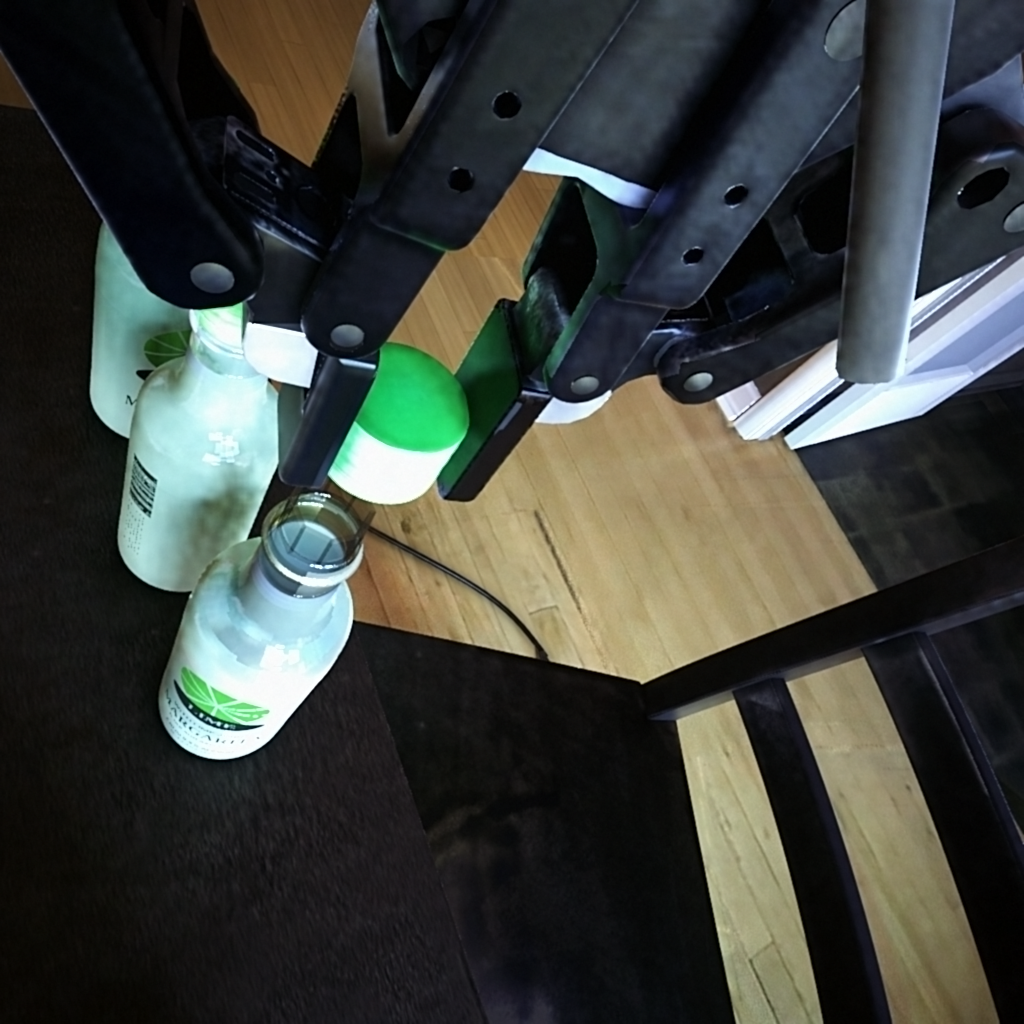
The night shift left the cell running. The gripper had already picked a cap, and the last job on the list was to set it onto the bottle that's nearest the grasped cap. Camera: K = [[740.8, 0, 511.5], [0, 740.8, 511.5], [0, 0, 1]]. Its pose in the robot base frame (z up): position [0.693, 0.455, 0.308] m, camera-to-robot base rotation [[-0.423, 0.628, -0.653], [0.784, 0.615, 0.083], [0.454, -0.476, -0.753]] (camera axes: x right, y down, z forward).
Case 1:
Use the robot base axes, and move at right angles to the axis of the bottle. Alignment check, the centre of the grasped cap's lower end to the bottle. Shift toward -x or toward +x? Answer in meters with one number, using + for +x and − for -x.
-0.004
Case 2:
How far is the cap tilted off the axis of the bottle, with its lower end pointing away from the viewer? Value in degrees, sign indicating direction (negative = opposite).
-0.5
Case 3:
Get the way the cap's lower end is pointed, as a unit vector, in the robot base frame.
[0.01, 0.01, -1.00]
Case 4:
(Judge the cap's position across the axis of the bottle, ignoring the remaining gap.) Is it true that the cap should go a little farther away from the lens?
Yes
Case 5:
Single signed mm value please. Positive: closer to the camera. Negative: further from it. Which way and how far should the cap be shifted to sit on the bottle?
-4
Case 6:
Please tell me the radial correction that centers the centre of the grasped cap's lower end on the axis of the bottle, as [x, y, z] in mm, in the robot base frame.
[-3.9, -2.8, 0.0]
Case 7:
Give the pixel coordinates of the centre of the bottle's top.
(333, 505)
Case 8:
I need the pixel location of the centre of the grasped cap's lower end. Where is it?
(377, 448)
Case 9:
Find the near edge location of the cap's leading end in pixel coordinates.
(351, 494)
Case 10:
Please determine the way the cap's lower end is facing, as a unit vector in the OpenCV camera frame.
[-0.45, 0.49, 0.75]
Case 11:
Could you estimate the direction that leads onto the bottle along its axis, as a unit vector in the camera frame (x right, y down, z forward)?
[-0.45, 0.48, 0.75]
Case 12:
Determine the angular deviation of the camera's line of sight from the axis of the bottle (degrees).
33.5°
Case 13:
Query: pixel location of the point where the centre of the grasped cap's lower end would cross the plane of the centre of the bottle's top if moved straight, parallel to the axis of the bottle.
(333, 523)
